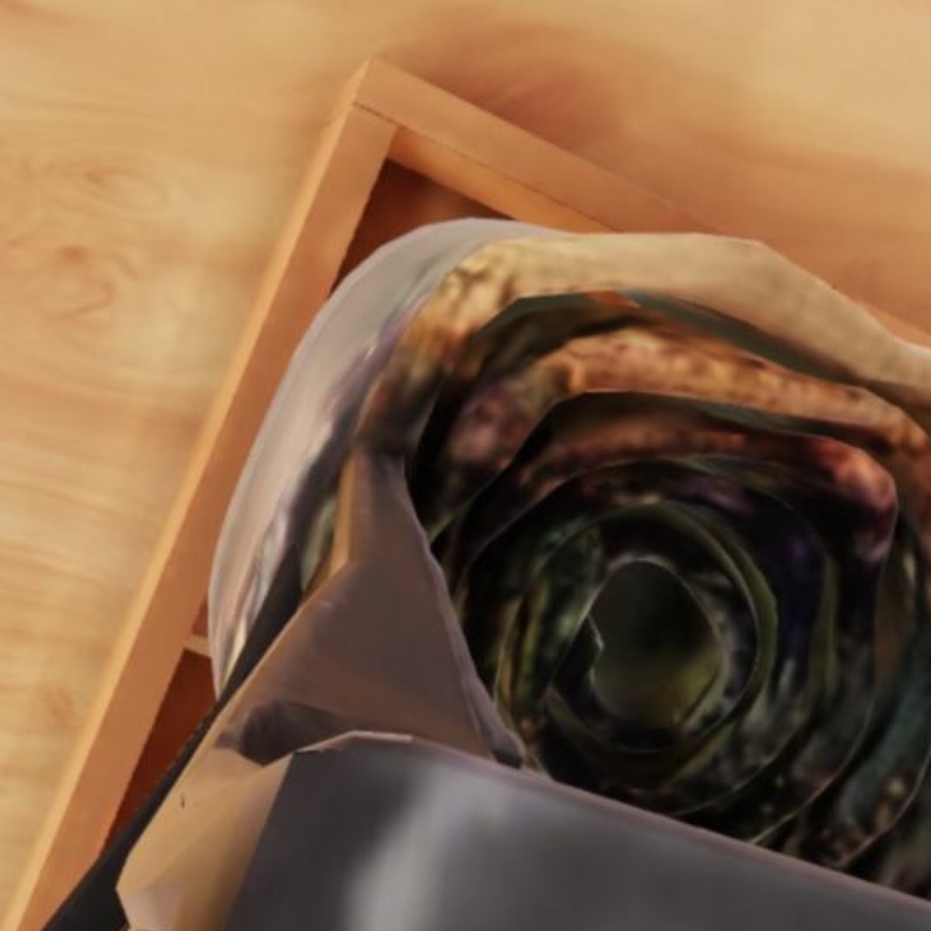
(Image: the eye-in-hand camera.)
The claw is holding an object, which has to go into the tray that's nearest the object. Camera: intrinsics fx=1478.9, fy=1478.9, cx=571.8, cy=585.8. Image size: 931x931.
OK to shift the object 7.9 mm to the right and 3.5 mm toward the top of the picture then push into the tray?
Not yet. Swing the object's rear end 4° toward the top of the picture, pivoting on its leading end. Then make that move, and push it straight in.
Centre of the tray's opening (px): (537, 485)
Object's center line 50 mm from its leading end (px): (643, 664)
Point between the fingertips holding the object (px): (730, 564)
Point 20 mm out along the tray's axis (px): (570, 506)
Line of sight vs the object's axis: 20°
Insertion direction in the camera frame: [-0.25, -0.21, 0.94]
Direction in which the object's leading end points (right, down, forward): [-0.26, -0.27, 0.93]
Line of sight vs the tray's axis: 16°
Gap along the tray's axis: 30.0 mm
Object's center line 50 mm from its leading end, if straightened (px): (643, 635)
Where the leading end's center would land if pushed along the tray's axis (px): (488, 510)
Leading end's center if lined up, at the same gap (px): (588, 518)
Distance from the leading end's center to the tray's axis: 8.6 mm
